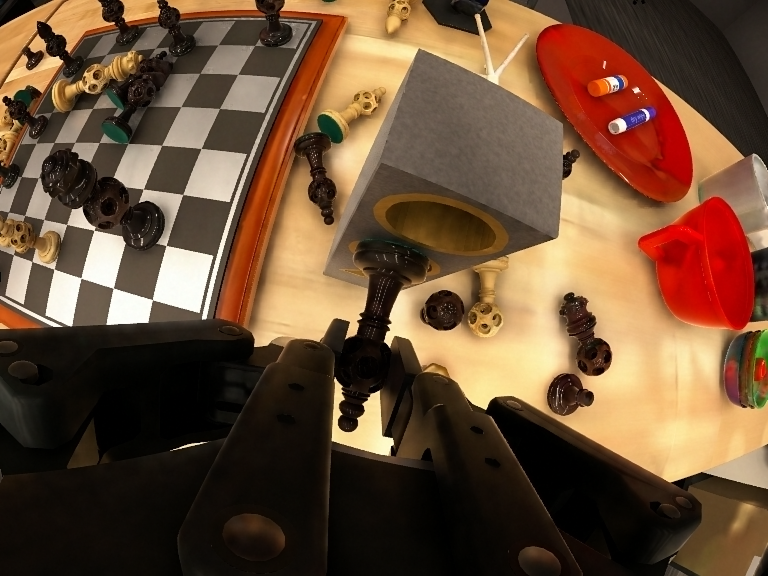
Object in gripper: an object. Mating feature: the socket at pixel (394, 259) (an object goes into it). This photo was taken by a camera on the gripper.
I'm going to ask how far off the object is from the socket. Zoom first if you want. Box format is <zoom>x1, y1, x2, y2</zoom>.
<zoom>220, 110, 620, 510</zoom>
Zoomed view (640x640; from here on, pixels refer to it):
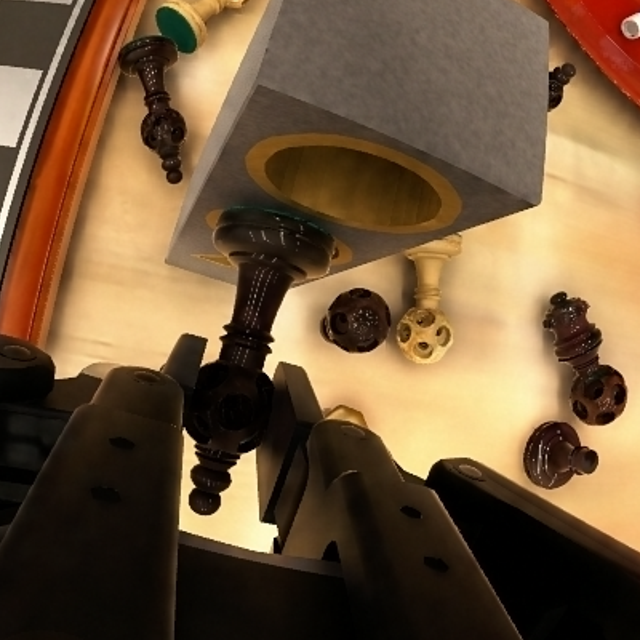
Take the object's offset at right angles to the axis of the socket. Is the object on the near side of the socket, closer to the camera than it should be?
Yes
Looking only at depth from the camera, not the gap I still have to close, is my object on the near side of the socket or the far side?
It's on the near side.
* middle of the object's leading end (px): [278, 228]
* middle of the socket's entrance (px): [278, 239]
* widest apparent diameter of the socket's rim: 124 px
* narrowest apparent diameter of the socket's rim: 33 px
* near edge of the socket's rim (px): [283, 221]
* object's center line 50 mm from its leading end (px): [219, 439]
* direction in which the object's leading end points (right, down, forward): [0.27, -0.95, 0.16]
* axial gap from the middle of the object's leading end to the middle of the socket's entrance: 2 mm
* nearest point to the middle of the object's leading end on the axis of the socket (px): [276, 246]
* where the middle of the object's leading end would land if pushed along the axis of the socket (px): [281, 220]
